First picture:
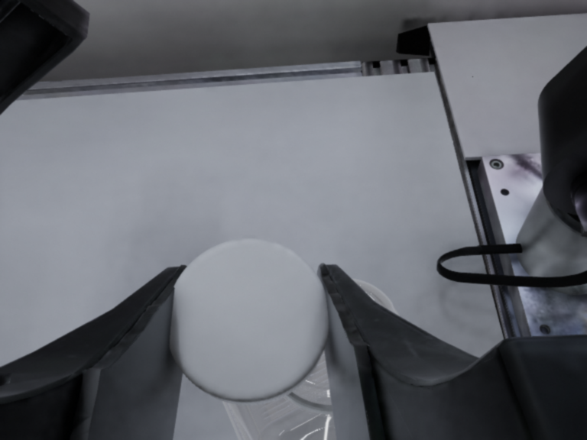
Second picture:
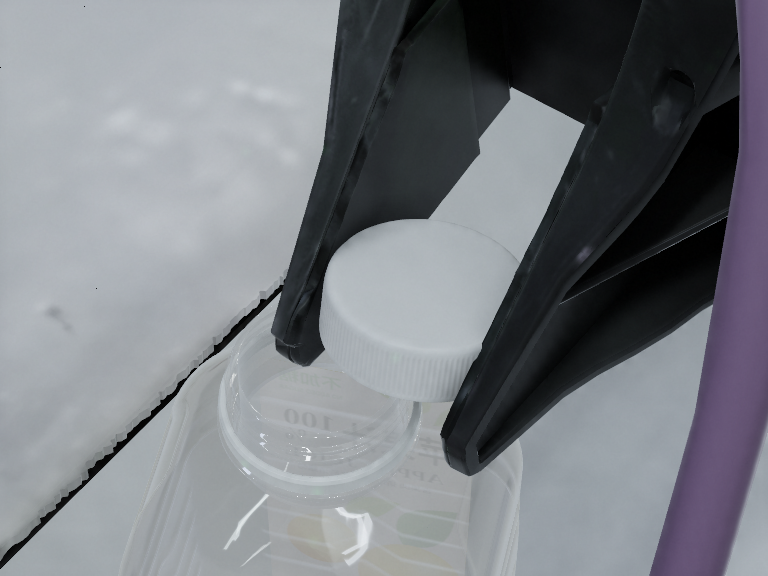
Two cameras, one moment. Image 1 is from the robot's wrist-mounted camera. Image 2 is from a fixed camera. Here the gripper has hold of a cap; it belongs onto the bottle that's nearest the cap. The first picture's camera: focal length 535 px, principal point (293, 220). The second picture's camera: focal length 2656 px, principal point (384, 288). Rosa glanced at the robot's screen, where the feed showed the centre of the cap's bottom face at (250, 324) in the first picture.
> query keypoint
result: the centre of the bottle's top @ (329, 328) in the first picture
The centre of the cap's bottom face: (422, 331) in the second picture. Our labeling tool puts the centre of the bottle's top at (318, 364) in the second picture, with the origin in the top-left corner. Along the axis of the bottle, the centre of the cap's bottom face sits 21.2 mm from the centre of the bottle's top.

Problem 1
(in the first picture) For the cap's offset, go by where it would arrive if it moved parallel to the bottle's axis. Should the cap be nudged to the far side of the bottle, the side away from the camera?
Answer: Yes
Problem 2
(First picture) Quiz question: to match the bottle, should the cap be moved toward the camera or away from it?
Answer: Away from it
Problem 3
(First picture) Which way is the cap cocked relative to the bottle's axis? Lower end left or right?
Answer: Left
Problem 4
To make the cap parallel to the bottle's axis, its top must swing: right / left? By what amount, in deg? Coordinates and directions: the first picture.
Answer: 2° left
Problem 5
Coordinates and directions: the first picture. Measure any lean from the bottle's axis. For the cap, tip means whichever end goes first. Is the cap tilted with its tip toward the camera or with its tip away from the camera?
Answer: It's tilted 14° with its tip away from the camera.
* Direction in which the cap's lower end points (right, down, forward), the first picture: [-0.02, 0.36, 0.93]
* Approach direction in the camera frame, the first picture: [0.06, 0.56, 0.82]
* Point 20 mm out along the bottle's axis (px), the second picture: (316, 304)
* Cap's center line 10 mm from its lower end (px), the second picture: (427, 291)
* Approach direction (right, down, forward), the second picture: [0.00, 0.59, 0.81]
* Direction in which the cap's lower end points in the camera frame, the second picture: [-0.09, 0.76, 0.65]
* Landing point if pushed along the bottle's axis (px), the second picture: (420, 394)
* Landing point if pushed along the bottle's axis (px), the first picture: (260, 353)
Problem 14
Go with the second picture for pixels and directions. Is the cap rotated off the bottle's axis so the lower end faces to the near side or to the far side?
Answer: Near side
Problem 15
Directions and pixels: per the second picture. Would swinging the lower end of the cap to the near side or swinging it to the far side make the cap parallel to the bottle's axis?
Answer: Far side
